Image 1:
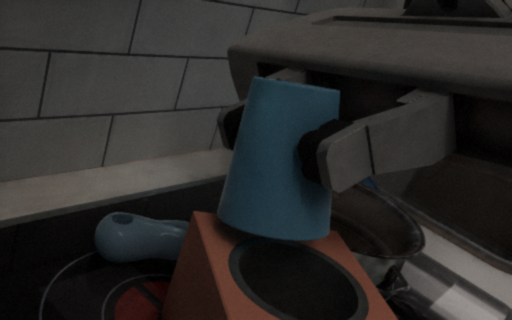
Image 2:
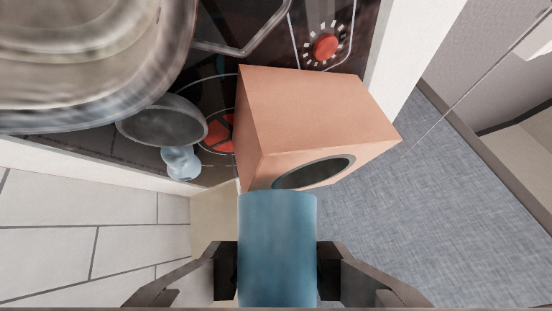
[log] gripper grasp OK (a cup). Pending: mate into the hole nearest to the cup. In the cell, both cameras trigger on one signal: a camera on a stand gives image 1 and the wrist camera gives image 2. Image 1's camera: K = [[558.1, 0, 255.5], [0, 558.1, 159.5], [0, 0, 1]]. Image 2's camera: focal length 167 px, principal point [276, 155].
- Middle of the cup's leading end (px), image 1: [272, 221]
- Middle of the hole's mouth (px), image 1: [298, 279]
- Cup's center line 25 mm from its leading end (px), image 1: [284, 157]
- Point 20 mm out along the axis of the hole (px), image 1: [319, 231]
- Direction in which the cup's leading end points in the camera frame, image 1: [-0.16, 0.97, 0.17]
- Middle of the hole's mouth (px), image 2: [312, 175]
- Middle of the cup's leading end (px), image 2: [276, 198]
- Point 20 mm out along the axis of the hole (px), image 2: [326, 209]
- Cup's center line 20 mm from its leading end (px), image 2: [276, 239]
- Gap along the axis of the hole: 8 mm
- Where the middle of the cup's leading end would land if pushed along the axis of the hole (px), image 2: [273, 185]
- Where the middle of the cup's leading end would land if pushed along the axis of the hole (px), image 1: [266, 238]
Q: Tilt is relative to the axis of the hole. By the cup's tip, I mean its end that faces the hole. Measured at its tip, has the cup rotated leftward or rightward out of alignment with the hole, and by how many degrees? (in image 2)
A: Rightward, 15°
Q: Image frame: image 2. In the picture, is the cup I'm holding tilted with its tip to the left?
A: No
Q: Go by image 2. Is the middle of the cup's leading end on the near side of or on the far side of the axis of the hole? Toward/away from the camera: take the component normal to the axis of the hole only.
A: Near side
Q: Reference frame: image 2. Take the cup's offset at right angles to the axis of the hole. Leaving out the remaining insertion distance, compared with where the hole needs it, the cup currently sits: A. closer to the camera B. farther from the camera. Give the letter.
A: A
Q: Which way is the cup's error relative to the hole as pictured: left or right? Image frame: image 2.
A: Left
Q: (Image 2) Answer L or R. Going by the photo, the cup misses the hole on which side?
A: L
